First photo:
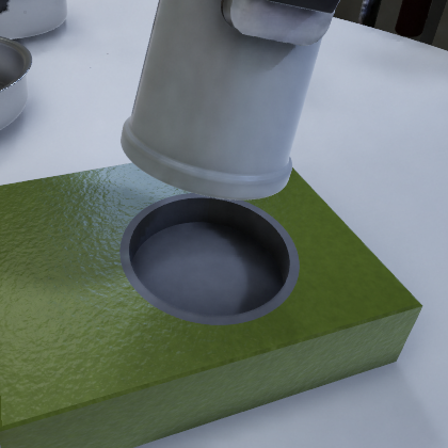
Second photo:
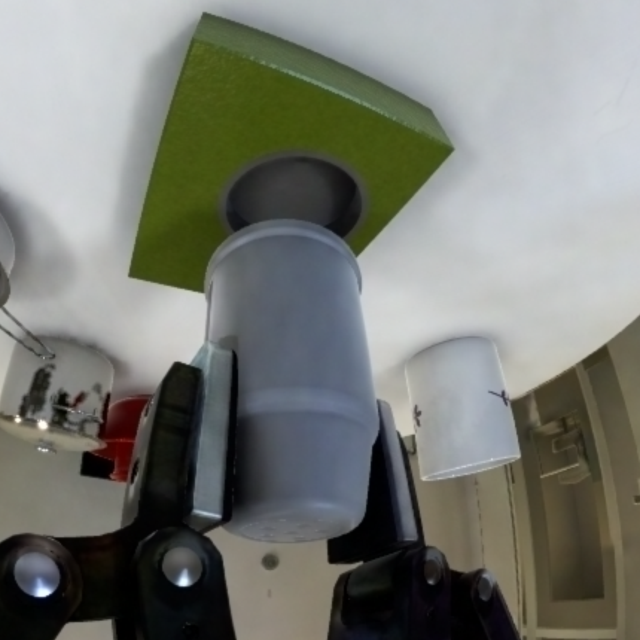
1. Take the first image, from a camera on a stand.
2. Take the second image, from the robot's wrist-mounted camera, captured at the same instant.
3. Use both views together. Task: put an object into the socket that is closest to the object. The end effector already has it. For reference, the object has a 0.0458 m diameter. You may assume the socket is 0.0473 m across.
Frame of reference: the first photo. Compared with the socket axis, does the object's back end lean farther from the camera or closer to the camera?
farther

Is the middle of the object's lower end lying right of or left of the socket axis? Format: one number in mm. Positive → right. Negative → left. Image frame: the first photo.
-3.8

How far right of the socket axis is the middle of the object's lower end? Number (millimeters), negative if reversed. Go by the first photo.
-3.8

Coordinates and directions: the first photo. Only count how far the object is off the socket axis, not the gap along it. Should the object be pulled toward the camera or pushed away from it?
pulled

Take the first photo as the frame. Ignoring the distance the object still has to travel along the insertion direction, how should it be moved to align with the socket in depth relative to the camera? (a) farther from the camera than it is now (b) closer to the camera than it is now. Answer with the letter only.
b

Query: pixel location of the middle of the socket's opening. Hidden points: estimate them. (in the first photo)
[208, 248]

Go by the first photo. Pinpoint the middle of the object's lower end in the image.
[203, 157]

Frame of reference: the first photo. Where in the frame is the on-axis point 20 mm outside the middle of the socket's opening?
[213, 196]

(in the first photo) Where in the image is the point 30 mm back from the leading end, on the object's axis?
[231, 49]

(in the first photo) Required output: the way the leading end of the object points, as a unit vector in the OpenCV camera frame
[-0.19, 0.90, 0.38]

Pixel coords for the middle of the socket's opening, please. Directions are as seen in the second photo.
[294, 211]

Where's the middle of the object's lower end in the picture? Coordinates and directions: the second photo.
[282, 283]

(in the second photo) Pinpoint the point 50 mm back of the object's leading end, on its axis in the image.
[289, 437]

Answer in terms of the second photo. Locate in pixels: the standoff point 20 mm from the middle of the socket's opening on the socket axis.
[298, 256]

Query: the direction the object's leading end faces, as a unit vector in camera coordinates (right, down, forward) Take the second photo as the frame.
[0.01, -0.66, 0.75]

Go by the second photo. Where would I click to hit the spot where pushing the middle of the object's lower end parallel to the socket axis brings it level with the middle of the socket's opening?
[279, 211]

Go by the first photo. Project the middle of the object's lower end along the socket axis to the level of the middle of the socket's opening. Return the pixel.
[196, 239]
